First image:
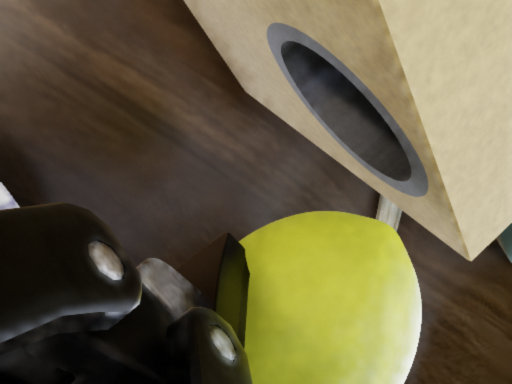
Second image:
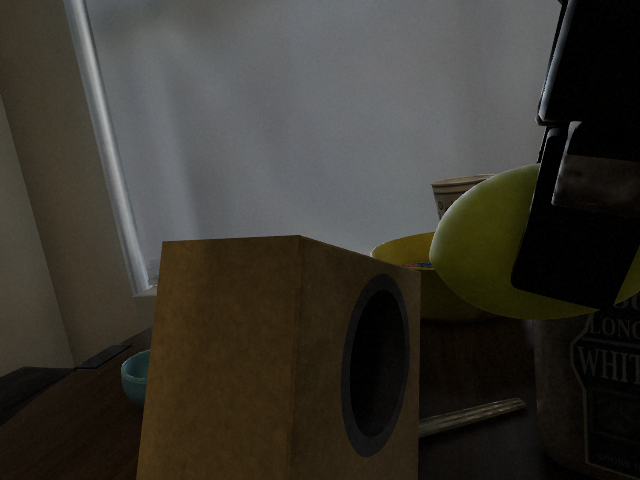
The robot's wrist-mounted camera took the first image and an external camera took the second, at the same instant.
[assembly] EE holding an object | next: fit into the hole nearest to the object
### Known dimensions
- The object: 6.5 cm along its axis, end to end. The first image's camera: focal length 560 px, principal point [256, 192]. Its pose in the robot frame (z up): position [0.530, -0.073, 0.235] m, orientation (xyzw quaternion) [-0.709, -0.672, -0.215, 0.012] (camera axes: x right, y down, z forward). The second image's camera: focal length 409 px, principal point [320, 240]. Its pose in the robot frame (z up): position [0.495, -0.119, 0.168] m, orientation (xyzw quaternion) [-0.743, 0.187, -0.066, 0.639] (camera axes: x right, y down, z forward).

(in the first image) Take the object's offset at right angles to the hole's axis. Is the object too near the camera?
Yes
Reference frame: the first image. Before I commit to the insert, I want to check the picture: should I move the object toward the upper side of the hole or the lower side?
Move it toward the upper side in the picture.
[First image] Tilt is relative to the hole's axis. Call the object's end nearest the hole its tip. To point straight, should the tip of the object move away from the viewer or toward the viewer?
toward
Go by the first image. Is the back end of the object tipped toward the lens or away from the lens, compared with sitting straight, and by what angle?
Toward the lens, 6.6°
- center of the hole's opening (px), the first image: [343, 113]
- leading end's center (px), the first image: [391, 228]
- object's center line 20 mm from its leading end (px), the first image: [332, 294]
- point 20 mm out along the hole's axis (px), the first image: [288, 164]
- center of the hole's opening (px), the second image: [381, 360]
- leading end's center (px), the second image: [430, 257]
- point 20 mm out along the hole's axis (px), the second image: [441, 368]
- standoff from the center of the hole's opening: 16 mm
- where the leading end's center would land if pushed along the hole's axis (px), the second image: [385, 258]
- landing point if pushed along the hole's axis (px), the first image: [442, 180]
